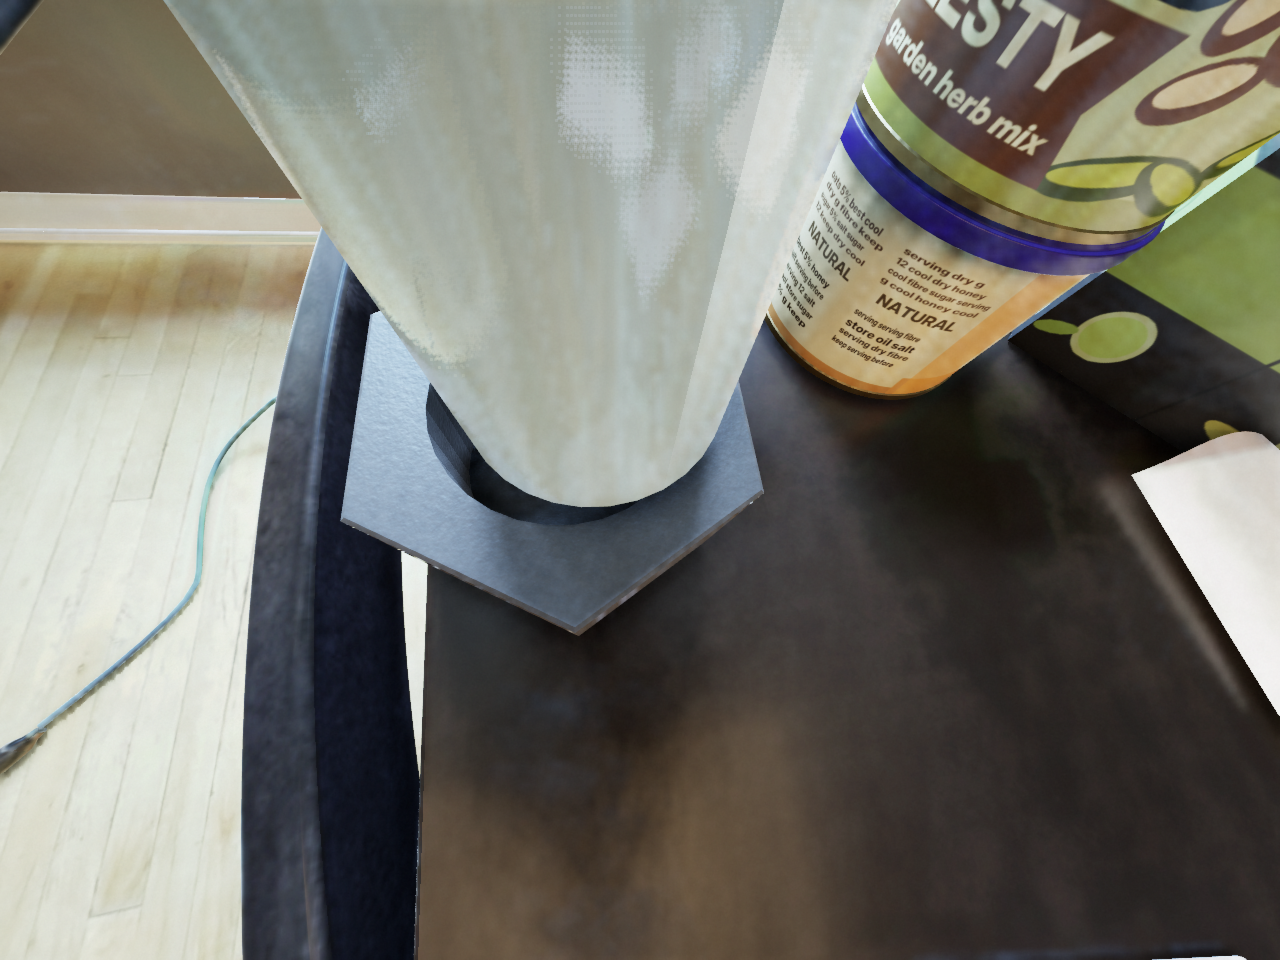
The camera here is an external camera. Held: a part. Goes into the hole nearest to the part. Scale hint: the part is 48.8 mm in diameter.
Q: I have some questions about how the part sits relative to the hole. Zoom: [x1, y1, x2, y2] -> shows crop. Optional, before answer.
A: [180, 0, 900, 720]
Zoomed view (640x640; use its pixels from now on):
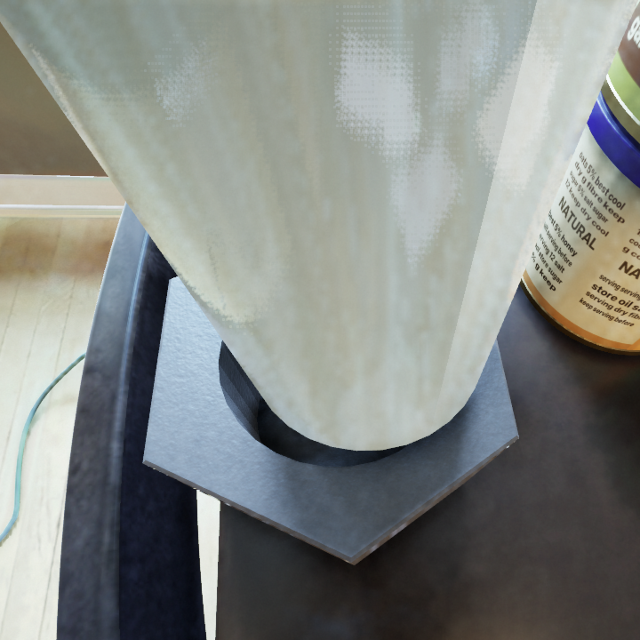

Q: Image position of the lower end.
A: [369, 342]

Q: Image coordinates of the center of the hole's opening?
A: [340, 355]

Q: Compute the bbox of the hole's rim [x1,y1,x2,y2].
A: [218, 267, 452, 466]

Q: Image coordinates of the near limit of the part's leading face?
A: [372, 450]

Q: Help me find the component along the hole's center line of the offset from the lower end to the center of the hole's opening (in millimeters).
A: 3.9

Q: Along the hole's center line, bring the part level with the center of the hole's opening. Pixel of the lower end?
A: [368, 352]

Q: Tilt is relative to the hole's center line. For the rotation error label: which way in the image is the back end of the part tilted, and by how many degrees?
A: Left, 5°

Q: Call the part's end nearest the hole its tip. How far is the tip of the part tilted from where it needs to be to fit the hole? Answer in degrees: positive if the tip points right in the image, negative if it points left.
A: +5°

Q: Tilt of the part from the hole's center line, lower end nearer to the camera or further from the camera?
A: Nearer

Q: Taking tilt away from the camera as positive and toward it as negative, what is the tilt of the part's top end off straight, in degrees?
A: +2°

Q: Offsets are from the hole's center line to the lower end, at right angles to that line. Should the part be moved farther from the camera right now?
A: No

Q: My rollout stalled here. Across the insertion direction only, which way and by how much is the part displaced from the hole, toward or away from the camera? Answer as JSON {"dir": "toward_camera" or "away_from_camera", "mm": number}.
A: {"dir": "away_from_camera", "mm": 0.8}

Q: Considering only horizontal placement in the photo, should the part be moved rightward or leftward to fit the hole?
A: It should be moved leftward.

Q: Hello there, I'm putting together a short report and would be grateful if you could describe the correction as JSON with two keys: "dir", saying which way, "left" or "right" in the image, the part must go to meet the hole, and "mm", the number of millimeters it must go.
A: {"dir": "left", "mm": 6.2}
